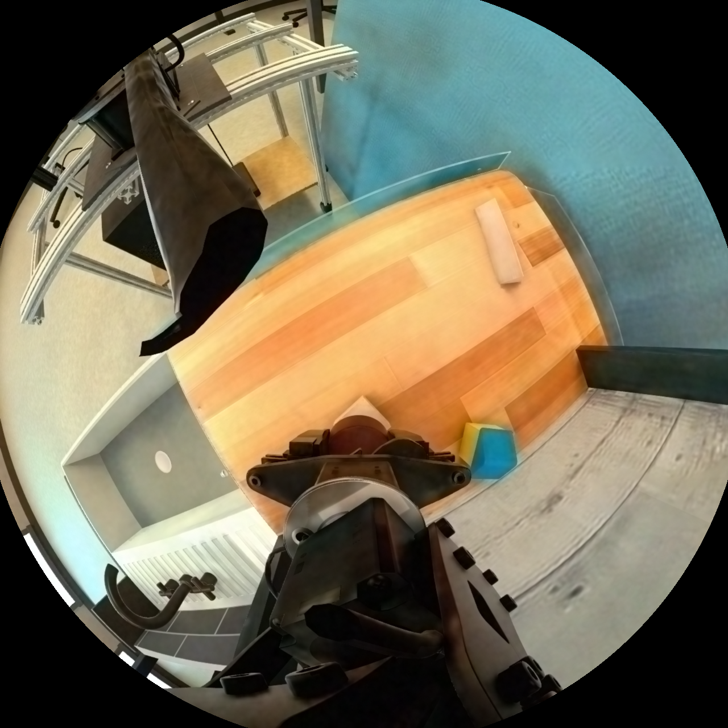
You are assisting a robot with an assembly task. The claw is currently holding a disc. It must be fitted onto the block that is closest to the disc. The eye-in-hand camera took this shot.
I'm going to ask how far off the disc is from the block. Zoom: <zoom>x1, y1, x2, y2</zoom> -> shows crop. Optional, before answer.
<zoom>270, 370, 420, 520</zoom>
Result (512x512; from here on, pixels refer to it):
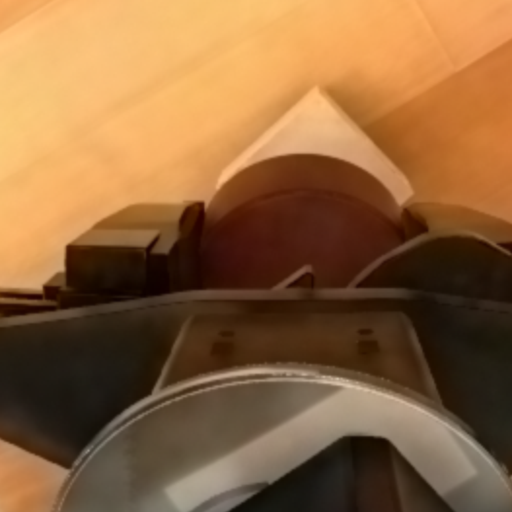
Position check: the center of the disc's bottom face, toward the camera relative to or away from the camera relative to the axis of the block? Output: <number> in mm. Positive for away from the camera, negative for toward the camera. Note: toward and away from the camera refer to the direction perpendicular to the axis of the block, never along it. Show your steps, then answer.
Leading end at (303, 237), block at (315, 191)
Gap along the axis ≈ 9.7 mm
Pushed straight on, it lands at (303, 223)
Its miss has a component of 31.5 px away from the camera
Scale that way ≈ 4.62 px/mm
Offset = 31.5 / 4.62 = 6.8 mm
Answer: 6.8
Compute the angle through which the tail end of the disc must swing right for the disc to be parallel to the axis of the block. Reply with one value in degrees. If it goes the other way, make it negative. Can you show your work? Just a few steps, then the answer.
Leading end at (303, 237)
10 mm back along its center line: (303, 267)
If it were straight, that would be at (304, 252)
The difference has a component of 1.3 px left
At about 5.35 px/mm, that's 1.3 / 5.35 = 0.2 mm
Its tail end leans asin(0.2 / 10) = 1° that way, so its leading end points right
Answer: 1
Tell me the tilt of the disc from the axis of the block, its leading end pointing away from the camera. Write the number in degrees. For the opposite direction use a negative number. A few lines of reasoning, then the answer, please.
If it were straight, the disc would be seen about 17° from end-on
It's seen about 36° from end-on
Its tail end leans 36 - 17 = 19° away from the camera, so its leading end points toward the camera
Answer: -19
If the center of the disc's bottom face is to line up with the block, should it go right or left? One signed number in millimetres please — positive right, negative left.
2.9
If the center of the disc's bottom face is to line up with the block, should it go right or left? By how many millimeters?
right, 2.9 mm
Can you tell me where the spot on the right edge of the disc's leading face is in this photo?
(405, 232)
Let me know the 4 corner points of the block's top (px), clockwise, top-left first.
(214, 187), (319, 91), (416, 193), (311, 286)
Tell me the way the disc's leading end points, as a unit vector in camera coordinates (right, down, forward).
[-0.02, -0.33, 0.94]
